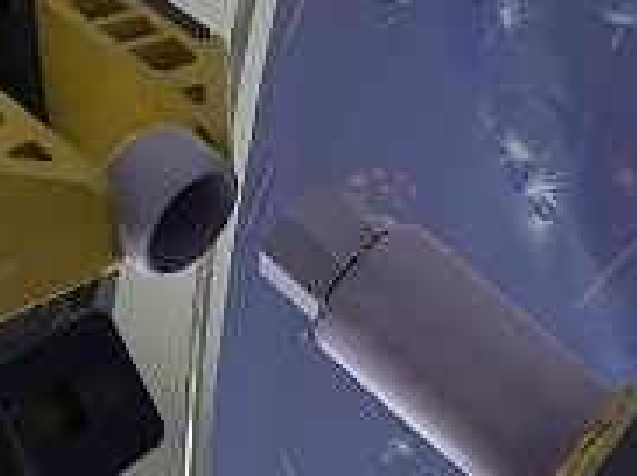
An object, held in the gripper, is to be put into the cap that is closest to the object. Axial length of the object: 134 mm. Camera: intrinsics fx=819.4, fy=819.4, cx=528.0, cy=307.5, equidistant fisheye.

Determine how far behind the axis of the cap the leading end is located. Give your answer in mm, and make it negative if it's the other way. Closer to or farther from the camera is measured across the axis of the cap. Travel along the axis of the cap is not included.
-3
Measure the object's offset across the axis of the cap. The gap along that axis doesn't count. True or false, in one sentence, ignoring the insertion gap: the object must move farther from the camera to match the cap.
True, it must move farther from the camera.
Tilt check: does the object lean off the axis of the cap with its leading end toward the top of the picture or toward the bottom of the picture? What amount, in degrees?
Up, 4°
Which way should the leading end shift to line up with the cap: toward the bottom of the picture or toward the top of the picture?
Down
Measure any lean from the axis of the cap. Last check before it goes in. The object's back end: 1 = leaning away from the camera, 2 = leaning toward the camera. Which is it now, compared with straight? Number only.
1
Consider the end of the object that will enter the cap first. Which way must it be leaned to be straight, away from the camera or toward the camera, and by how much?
Away from the camera, 5°
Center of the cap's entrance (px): x=193, y=223
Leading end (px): x=298, y=225
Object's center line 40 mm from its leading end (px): x=513, y=411
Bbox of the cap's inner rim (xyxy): [147, 171, 235, 272]
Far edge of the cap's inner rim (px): x=216, y=239
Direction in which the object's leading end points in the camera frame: [-0.77, -0.64, 0.06]
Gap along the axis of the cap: 16 mm
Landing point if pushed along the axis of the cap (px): x=223, y=168
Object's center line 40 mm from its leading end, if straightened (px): x=525, y=394
